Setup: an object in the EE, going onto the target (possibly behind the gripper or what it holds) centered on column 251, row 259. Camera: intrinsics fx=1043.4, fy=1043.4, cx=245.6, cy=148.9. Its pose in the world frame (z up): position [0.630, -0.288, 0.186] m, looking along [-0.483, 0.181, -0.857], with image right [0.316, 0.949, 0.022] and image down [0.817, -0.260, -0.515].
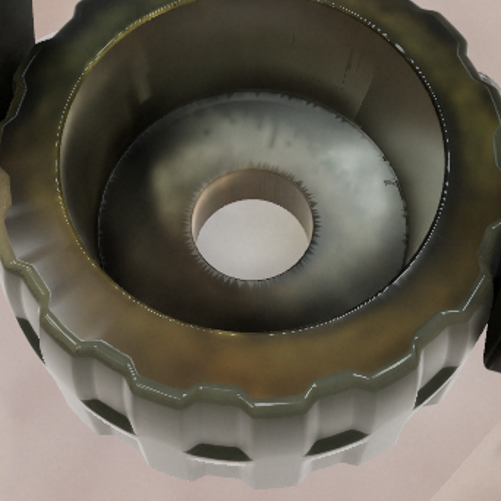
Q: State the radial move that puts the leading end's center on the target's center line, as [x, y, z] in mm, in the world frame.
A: [-0.5, 0.2, 0.0]
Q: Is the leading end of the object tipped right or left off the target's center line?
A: right
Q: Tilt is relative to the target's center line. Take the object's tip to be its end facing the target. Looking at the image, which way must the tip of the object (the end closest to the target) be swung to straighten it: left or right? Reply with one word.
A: left
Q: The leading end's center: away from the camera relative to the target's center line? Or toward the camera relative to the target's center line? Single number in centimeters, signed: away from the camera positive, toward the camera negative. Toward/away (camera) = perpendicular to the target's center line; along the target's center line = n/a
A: -0.05
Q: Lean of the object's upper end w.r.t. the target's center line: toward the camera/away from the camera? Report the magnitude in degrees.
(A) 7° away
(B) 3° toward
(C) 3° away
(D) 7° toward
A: B
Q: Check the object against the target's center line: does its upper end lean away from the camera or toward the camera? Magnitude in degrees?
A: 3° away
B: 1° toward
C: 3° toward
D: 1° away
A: C
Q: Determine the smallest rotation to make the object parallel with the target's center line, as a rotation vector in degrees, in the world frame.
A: [-2, -2, 0]
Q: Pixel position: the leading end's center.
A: (252, 253)
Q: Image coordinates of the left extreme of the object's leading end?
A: (24, 241)
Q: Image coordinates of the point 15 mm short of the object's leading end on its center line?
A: (252, 205)
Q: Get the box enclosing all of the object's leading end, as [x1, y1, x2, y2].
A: [22, 63, 483, 490]
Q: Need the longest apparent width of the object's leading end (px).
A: 461 px
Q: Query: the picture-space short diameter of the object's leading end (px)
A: 427 px
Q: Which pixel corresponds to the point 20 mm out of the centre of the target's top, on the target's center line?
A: (256, 188)
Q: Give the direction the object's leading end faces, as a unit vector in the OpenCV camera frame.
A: [0.01, 0.48, 0.88]
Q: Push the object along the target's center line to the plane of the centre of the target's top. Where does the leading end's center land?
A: (251, 263)
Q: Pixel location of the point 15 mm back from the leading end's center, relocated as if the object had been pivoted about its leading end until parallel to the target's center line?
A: (255, 200)
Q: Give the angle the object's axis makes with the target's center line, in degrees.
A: 3°
